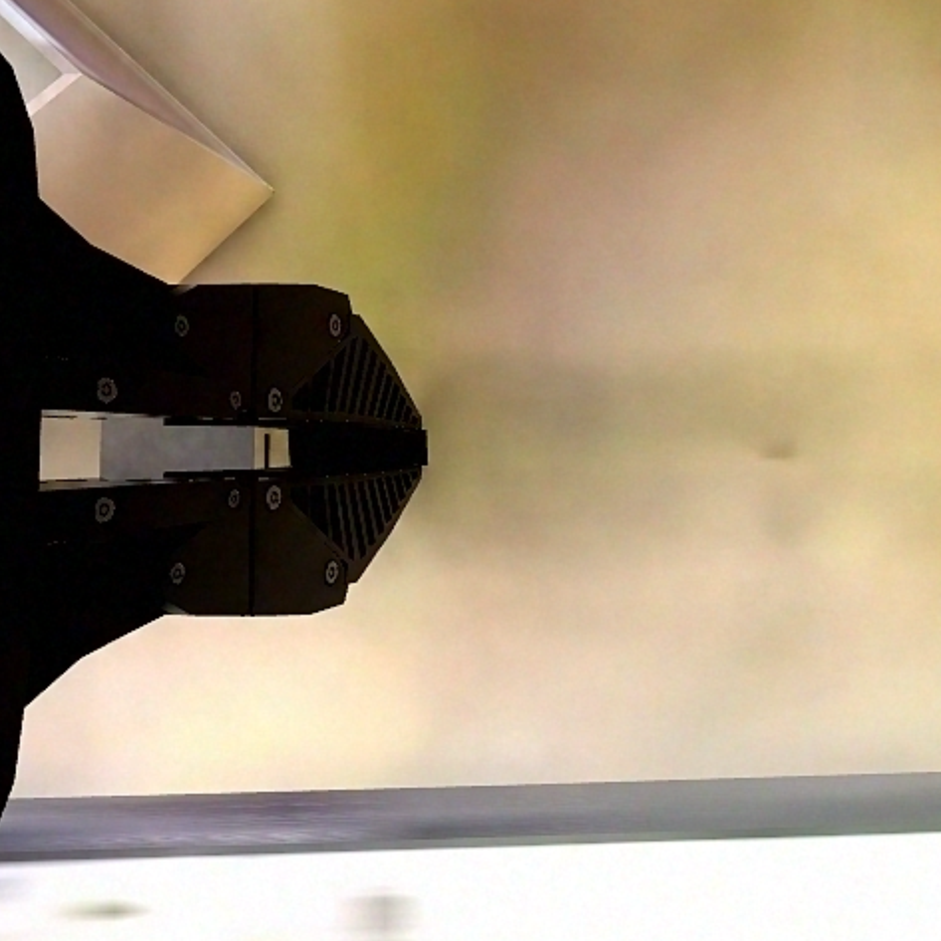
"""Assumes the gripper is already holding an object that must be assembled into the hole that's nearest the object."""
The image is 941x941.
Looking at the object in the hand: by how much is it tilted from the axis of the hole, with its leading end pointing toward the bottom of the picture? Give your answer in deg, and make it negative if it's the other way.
-1.2
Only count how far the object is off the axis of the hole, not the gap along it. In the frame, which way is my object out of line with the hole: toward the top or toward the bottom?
top
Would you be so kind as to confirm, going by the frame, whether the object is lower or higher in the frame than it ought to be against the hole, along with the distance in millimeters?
Higher, 2.6 mm
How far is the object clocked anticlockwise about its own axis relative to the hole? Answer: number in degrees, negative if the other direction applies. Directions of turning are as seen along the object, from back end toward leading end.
10.8
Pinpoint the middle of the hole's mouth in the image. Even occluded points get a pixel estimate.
x=266, y=457
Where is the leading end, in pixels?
x=289, y=447
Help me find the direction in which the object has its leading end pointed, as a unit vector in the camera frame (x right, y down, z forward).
[-1.00, 0.00, -0.01]
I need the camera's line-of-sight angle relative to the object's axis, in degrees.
64.1 degrees
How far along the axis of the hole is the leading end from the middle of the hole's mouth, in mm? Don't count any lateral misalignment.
5.0 mm
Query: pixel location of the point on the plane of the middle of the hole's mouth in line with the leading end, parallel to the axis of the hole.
x=271, y=447
